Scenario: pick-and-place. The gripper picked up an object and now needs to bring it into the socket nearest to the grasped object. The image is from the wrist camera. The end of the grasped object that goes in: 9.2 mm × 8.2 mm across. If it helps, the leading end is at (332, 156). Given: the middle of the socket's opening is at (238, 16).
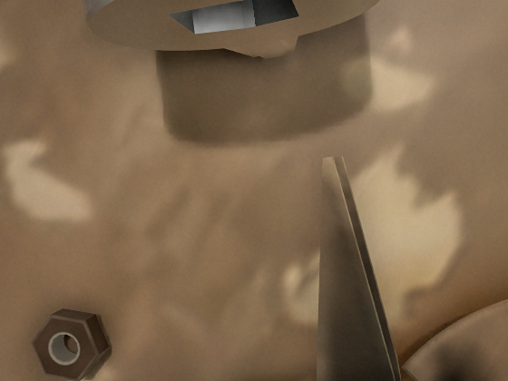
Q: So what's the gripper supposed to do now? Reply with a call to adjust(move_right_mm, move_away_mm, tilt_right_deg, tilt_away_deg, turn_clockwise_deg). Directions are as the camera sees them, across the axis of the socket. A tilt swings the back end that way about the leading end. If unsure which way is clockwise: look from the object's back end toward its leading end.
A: adjust(-9.3, 0.1, 0, -1, 7)

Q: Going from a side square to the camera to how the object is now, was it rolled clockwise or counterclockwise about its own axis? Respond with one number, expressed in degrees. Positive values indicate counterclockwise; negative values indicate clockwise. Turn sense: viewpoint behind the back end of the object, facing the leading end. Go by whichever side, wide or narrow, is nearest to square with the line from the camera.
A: 9.7
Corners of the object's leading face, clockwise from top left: (320, 158), (332, 155), (344, 154), (333, 156)
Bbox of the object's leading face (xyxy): [320, 154, 344, 158]
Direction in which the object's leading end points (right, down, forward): [-0.13, -0.99, -0.09]
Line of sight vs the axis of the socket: 76.0°
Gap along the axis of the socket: 18 mm
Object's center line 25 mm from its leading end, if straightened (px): (356, 355)
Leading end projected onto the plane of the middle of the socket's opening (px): (314, 5)
